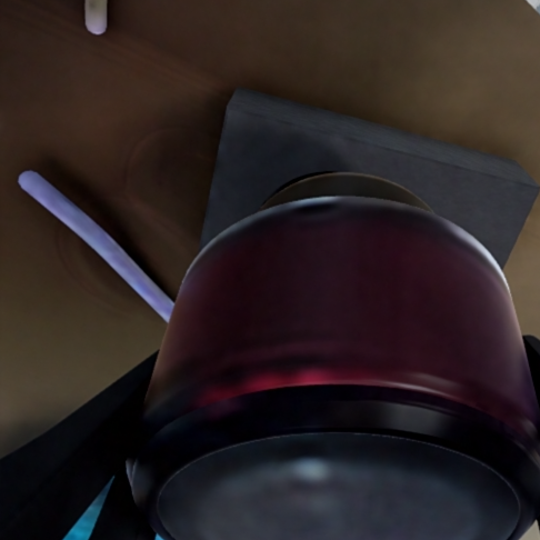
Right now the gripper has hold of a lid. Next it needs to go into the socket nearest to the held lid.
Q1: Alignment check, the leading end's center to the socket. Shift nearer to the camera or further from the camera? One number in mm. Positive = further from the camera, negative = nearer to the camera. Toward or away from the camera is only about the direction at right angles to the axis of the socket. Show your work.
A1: Leading end at (347, 245), socket at (330, 243)
Gap along the axis ≈ 38.1 mm
Pushed straight in, it lands at (340, 185)
Its miss has a component of 56.5 px nearer to the camera
Scale that way ≈ 2.84 px/mm
Offset = 56.5 / 2.84 = 19.9 mm
Answer: +19.9
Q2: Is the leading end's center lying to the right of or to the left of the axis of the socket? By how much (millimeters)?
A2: 4.7 mm right
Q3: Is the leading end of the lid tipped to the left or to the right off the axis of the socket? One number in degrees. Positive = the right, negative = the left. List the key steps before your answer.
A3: Leading end at (347, 245)
50 mm back along its center line: (342, 435)
If it were straight, that would be at (363, 390)
The difference has a component of 24.5 px to the left
At about 5.81 px/mm, that's 24.5 / 5.81 = 4.2 mm
Its back end leans asin(4.2 / 50) = 5° that way, so its leading end points to the right
Answer: +5
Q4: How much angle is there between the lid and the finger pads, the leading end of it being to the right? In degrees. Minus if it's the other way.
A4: +1
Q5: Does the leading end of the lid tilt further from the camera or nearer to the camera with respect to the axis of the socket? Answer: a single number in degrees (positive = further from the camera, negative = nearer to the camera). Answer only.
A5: -13
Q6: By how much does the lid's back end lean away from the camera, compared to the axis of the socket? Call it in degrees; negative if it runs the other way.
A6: +13
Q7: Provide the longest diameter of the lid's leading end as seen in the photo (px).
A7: 188
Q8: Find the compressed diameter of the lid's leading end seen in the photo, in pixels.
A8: 137
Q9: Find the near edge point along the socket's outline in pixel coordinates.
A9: (323, 170)
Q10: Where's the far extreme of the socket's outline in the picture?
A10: (335, 307)
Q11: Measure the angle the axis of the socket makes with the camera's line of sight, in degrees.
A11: 29
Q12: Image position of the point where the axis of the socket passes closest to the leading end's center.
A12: (333, 312)
